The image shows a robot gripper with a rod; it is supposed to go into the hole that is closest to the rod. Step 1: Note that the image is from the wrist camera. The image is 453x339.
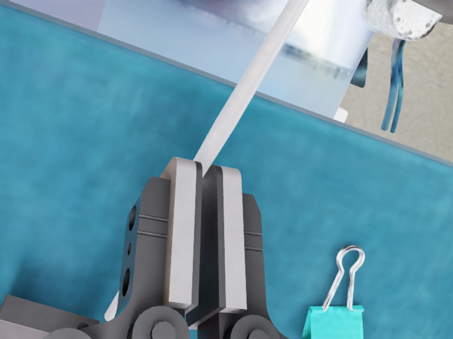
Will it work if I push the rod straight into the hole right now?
No. Swing the rod's tail end 12° away from the camera, pivoting on its leading end. Move the rod 7.0 mm left. Then guide it straight in.
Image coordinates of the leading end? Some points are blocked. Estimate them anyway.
(109, 317)
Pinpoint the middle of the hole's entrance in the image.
(83, 328)
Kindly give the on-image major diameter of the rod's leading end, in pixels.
11
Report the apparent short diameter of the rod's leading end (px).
11
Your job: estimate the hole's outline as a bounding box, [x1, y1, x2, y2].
[76, 322, 89, 334]
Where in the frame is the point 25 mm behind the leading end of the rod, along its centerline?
(125, 290)
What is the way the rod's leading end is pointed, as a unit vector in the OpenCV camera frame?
[-0.39, 0.59, 0.71]
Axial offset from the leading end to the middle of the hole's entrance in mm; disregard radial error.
13.7 mm
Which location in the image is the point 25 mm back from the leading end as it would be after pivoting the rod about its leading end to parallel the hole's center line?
(131, 279)
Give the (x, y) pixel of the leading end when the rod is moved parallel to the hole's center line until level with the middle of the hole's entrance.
(98, 336)
